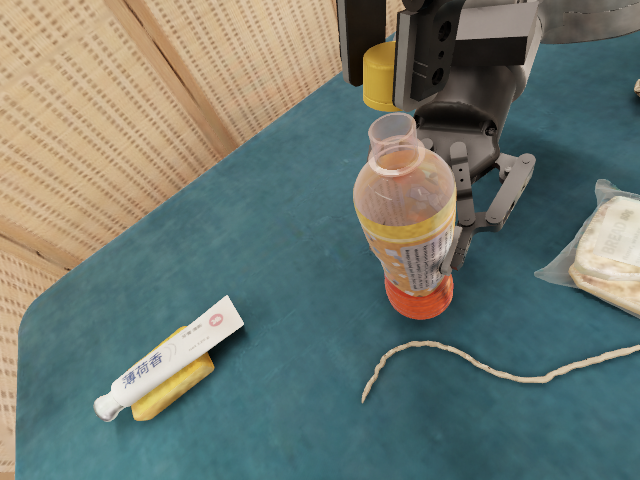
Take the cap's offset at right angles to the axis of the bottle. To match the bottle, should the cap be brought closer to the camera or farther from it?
Closer

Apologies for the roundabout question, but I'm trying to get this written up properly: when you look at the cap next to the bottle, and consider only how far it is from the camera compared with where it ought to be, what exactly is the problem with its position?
It's too far from the camera

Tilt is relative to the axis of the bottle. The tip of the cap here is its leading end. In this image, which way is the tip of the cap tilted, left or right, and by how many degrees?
Left, 11 degrees

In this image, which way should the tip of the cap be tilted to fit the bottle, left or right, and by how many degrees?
Right, 11 degrees

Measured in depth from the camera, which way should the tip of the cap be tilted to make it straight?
Away from the camera

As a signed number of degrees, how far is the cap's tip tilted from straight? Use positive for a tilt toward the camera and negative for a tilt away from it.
+6°

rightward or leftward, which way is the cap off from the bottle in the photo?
rightward

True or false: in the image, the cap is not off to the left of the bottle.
True
